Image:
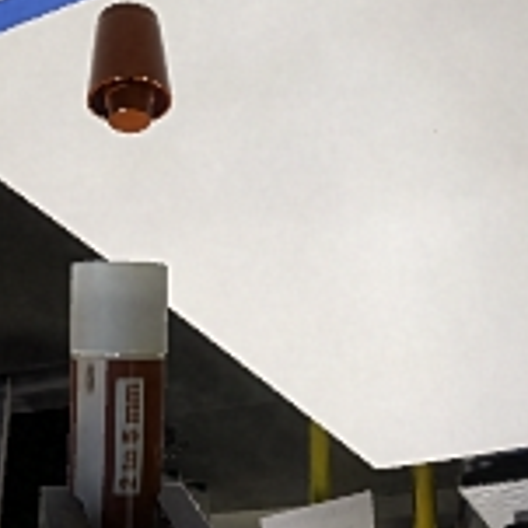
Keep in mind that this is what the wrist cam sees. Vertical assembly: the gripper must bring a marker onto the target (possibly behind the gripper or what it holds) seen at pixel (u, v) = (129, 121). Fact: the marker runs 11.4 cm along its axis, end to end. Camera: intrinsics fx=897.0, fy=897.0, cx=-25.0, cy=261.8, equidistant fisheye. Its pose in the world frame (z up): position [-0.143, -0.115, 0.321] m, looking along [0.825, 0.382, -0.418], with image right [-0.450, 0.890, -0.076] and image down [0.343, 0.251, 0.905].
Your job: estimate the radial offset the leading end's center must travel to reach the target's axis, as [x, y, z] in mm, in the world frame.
[6.0, 6.8, 0.0]
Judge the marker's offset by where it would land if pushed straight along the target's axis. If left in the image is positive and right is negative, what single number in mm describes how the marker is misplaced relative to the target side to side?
+2.0 mm
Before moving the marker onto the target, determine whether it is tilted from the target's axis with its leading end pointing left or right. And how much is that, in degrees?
0°
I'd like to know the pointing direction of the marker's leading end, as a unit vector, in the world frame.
[-0.29, -0.20, -0.93]
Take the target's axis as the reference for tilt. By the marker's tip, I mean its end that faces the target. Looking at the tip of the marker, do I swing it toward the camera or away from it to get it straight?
Away
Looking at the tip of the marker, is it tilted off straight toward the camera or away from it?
Toward
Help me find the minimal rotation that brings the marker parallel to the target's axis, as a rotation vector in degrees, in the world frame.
[12, -17, 0]
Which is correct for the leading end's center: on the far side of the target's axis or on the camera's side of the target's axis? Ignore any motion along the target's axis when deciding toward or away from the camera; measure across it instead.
camera's side
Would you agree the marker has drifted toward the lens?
Yes
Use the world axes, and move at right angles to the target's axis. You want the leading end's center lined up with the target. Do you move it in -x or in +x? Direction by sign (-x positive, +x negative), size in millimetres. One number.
-6.0
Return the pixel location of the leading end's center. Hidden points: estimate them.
(119, 264)
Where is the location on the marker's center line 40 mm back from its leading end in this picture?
(114, 479)
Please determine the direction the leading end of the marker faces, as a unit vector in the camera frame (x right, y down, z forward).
[0.02, -1.00, 0.07]
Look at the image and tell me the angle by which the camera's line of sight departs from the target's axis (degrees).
56°
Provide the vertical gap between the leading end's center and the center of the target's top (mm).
37.6 mm
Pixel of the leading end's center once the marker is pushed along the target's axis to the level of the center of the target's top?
(119, 97)
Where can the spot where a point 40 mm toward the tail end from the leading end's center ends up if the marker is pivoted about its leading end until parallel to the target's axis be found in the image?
(115, 478)
